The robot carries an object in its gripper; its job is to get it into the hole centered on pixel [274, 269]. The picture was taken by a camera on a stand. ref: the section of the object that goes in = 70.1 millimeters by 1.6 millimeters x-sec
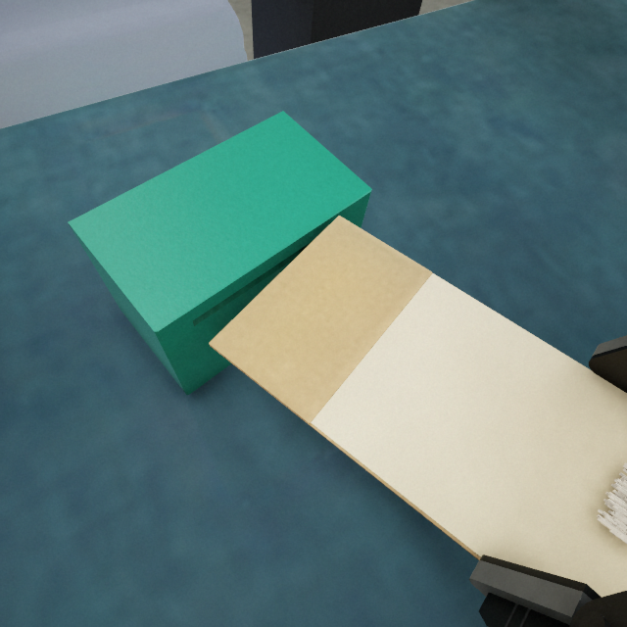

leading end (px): (278, 274)
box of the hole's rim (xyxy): [192, 219, 344, 326]
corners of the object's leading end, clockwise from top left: (206, 341), (338, 214), (338, 217), (207, 343)
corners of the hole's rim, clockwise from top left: (192, 321), (344, 219), (342, 226), (194, 326)
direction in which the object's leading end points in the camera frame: [-0.77, -0.56, 0.30]
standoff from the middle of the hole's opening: 7.7 mm
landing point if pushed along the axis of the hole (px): (264, 259)

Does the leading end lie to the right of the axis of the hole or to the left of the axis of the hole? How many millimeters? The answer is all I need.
0.0 mm

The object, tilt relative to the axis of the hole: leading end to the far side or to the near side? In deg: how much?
0°

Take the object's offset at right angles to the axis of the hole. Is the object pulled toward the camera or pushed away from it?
pulled

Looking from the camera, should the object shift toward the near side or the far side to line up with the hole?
Far side

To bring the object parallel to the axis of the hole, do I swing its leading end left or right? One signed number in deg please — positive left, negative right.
-10

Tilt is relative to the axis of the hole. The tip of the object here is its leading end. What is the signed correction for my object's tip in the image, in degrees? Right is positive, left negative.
10°

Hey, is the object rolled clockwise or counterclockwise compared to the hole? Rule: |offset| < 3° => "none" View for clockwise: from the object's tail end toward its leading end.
none
